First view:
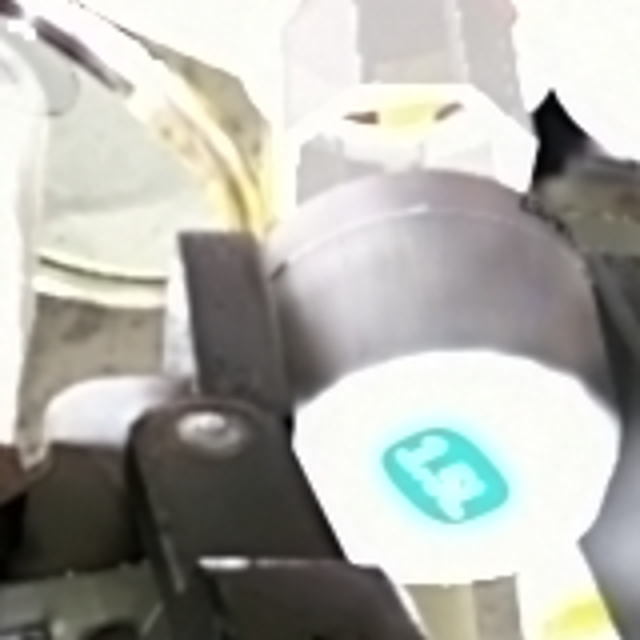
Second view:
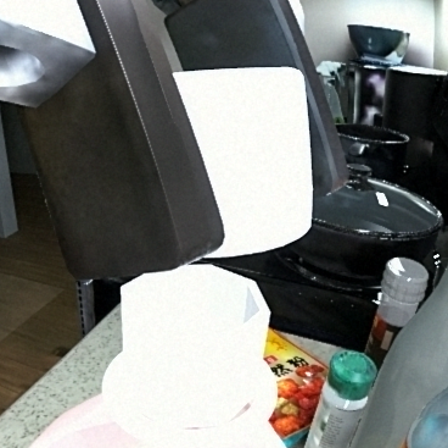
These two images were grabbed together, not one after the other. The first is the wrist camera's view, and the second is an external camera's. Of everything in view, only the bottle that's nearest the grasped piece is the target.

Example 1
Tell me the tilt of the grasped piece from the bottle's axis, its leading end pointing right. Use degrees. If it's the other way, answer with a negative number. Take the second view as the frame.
3
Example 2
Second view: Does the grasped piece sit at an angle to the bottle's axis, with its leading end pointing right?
yes
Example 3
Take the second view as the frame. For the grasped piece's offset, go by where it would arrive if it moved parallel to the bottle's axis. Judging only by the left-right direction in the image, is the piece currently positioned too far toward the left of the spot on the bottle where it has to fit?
No
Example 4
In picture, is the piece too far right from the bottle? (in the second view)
Yes
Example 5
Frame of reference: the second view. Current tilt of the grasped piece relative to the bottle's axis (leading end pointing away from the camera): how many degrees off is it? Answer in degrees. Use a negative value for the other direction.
-5
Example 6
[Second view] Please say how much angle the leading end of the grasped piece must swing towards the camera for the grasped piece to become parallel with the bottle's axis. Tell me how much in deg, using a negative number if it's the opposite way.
-5
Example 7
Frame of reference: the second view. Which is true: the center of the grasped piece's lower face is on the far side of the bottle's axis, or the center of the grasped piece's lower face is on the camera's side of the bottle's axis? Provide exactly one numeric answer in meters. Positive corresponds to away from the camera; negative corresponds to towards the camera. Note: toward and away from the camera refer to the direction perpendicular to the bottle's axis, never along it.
-0.0008
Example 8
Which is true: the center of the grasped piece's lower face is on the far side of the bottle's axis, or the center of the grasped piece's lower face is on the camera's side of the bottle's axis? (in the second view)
camera's side
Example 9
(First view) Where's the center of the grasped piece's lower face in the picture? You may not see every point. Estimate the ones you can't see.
[413, 296]
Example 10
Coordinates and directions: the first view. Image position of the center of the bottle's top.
[401, 177]
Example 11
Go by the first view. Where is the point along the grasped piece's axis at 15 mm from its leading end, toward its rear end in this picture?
[434, 414]
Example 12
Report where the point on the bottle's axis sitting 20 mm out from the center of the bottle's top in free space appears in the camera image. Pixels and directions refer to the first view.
[417, 332]
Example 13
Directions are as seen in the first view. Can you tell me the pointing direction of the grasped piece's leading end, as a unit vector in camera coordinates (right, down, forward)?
[0.07, -0.65, 0.76]
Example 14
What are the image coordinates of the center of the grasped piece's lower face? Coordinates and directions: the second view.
[206, 221]
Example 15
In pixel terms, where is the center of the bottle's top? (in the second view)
[193, 299]
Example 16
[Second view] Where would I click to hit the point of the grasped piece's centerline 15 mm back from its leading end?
[199, 120]
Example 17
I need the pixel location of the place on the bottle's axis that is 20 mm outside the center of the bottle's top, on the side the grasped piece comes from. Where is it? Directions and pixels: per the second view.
[195, 181]
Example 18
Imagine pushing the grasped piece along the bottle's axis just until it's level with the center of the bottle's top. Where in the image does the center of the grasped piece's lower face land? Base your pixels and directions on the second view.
[202, 302]
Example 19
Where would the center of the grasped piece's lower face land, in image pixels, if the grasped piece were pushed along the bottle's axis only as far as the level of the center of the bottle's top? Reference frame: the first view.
[402, 190]
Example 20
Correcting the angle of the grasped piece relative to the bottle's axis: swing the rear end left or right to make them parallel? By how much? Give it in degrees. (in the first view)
3 degrees left
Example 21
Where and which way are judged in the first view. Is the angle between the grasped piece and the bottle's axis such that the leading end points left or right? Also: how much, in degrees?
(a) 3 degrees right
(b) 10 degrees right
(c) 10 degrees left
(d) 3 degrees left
d
